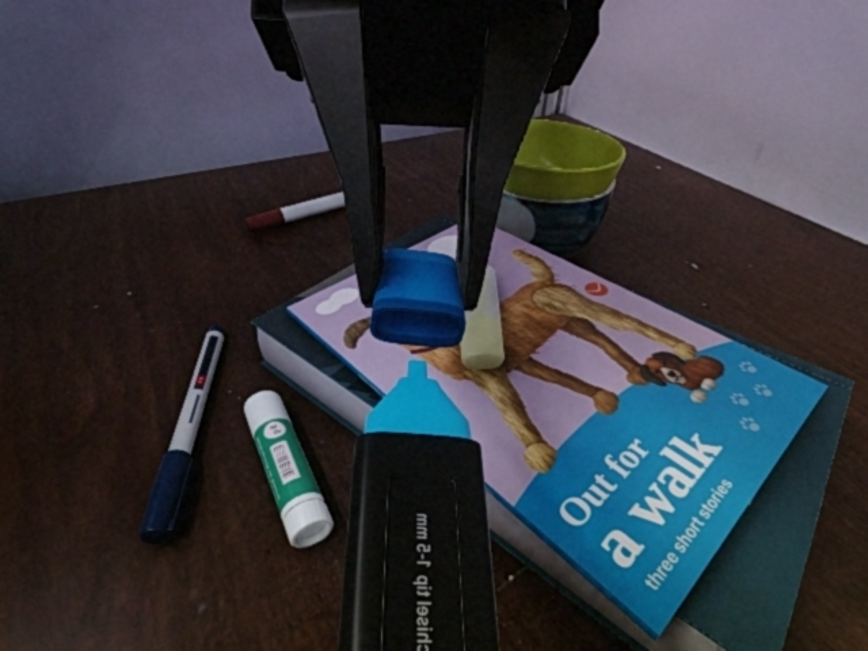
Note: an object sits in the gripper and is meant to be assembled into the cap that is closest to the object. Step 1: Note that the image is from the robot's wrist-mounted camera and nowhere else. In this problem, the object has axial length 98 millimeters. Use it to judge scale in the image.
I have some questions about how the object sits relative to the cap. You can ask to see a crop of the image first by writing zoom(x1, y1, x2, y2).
zoom(250, 200, 540, 490)
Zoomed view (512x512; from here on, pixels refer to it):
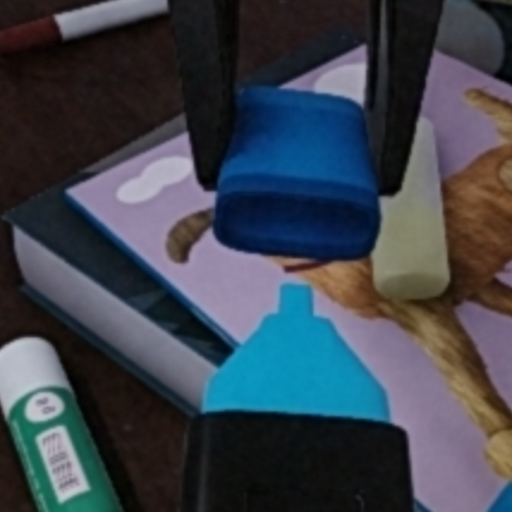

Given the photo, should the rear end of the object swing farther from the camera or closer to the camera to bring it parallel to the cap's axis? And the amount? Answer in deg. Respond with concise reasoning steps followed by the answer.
If it were straight, the object would be seen about 44° from end-on
It's seen about 50° from end-on
Its rear end leans 50 - 44 = 6° farther from the camera, so its leading end points closer to the camera
Answer: closer, 6 degrees

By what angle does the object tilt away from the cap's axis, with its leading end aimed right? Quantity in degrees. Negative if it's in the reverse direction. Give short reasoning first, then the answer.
Leading end at [295, 284]
30 mm back along its center line: [296, 477]
If it were straight, that would be at [294, 464]
The difference has a component of 2.1 px right
At about 8.48 px/mm, that's 2.1 / 8.48 = 0.2 mm
Its rear end leans asin(0.2 / 30) = 0° that way
Answer: 0

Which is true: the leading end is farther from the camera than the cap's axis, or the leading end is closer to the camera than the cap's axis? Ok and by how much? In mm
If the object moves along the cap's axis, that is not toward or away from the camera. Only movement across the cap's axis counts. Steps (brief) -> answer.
Leading end at [295, 284], cap at [296, 227]
Gap along the axis ≈ 17.6 mm
Pushed straight in, it lands at [296, 206]
Its miss has a component of 21.3 px closer to the camera
Scale that way ≈ 4.81 px/mm
Offset = 21.3 / 4.81 = 4.4 mm
Answer: closer, 4.4 mm

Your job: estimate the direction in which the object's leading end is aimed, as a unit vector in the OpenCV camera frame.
[-0.03, -0.72, 0.69]

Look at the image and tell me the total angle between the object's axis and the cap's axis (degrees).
6 degrees
